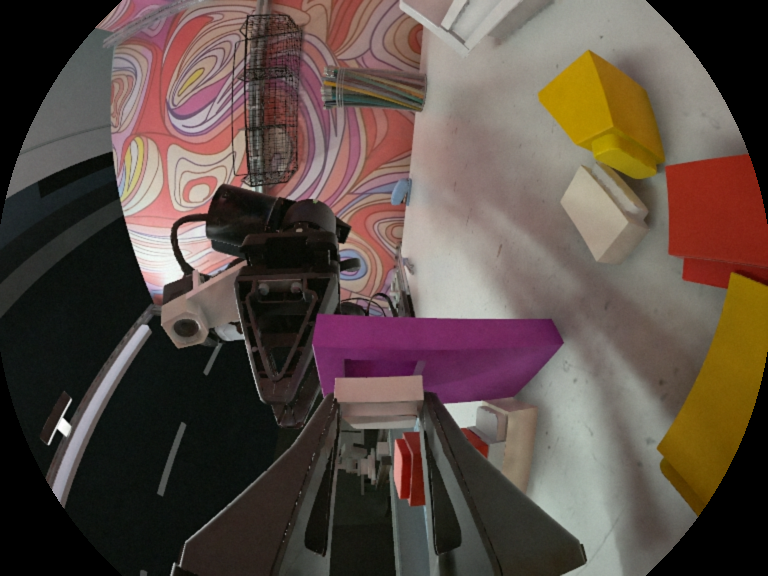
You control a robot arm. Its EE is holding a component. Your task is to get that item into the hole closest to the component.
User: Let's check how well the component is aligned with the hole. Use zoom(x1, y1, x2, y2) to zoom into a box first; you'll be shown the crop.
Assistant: zoom(270, 300, 460, 490)
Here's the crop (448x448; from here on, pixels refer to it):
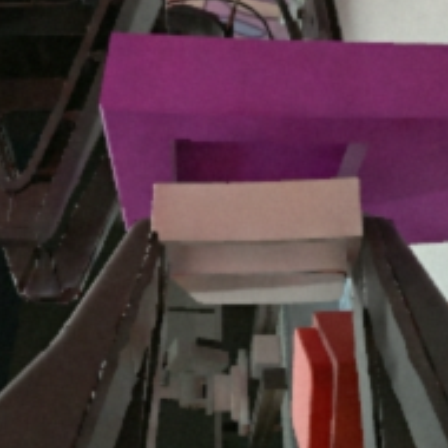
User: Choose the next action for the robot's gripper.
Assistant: Swing the component's back end 8 deg closer to the camera, pivoting on its leading end. Turn it 10 deg clockwise, as seen from its back end. Move the component 2.9 mm farther from the camera. Then push it straight in.
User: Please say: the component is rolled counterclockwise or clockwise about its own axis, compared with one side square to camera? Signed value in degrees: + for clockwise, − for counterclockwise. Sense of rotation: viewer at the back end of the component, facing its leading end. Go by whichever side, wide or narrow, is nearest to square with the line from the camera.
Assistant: -4
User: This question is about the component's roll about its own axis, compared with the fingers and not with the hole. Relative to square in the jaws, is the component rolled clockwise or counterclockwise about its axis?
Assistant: counterclockwise
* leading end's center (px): [263, 212]
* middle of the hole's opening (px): [262, 189]
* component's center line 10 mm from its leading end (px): [263, 266]
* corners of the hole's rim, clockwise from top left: [169, 139], [369, 143], [335, 225], [175, 223]
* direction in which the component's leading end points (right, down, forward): [-0.01, -0.77, 0.64]
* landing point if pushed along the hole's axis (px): [262, 182]
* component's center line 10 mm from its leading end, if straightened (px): [264, 264]
